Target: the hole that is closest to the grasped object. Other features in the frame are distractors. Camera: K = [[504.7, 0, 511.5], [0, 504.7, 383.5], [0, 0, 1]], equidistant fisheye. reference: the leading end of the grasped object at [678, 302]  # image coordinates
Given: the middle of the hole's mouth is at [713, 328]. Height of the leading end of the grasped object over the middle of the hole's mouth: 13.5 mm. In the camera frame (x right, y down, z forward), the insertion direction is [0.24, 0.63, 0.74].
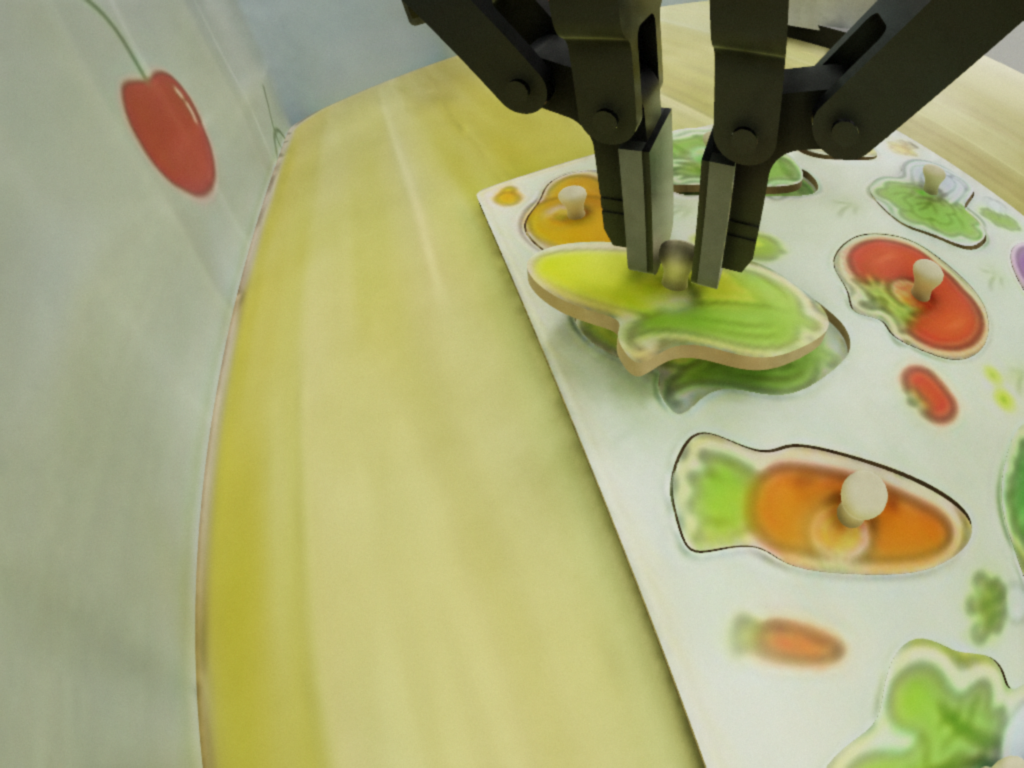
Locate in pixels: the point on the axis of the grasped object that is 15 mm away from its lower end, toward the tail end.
[686, 253]
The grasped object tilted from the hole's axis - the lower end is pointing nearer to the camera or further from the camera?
nearer
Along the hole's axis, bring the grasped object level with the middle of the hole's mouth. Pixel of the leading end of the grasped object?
[678, 338]
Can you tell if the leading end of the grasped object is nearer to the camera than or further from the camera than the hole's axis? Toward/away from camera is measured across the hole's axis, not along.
nearer
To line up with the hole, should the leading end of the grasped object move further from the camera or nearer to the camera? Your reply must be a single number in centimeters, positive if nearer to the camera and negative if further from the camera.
-0.48
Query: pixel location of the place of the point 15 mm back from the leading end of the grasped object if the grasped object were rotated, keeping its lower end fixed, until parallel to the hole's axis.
[677, 257]
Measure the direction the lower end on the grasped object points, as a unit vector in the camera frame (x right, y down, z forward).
[0.07, 0.71, 0.70]
